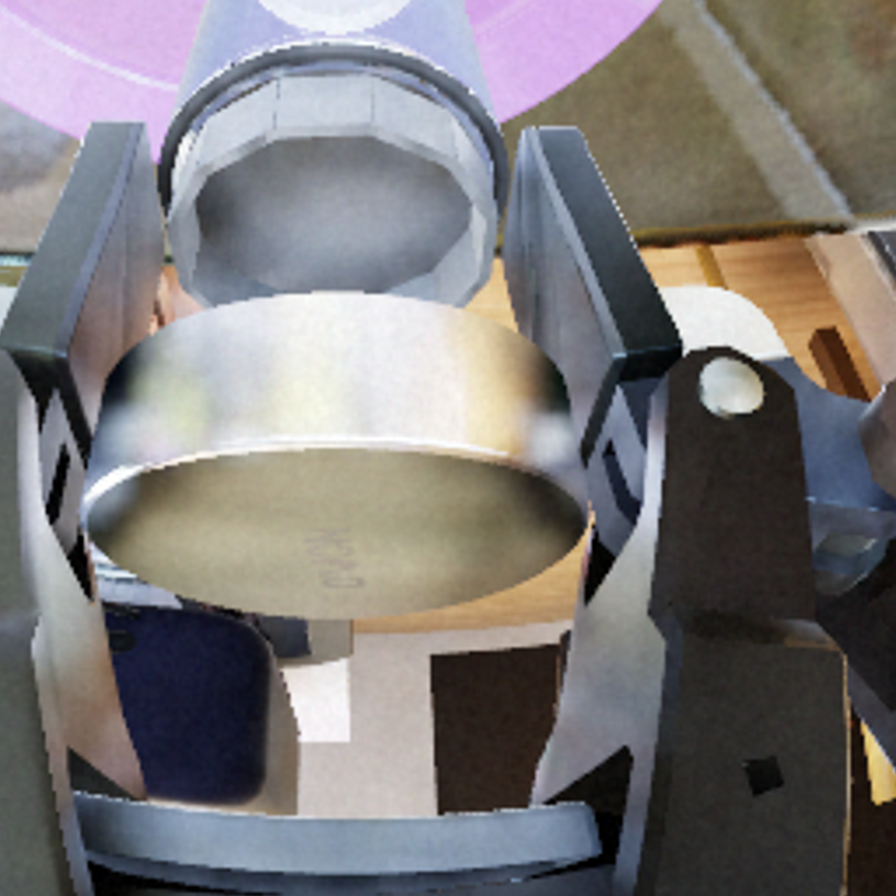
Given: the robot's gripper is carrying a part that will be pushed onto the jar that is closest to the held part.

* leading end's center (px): [335, 433]
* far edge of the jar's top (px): [332, 357]
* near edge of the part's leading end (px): [337, 290]
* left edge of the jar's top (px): [168, 254]
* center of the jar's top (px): [332, 257]
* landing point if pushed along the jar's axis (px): [336, 261]

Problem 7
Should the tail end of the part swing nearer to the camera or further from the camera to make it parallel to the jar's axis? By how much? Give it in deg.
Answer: 3.1 deg nearer
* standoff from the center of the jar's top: 22.7 mm
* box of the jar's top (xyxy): [168, 122, 497, 356]
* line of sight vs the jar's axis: 45.7 deg
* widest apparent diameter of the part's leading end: 464 px
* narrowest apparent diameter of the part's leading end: 227 px
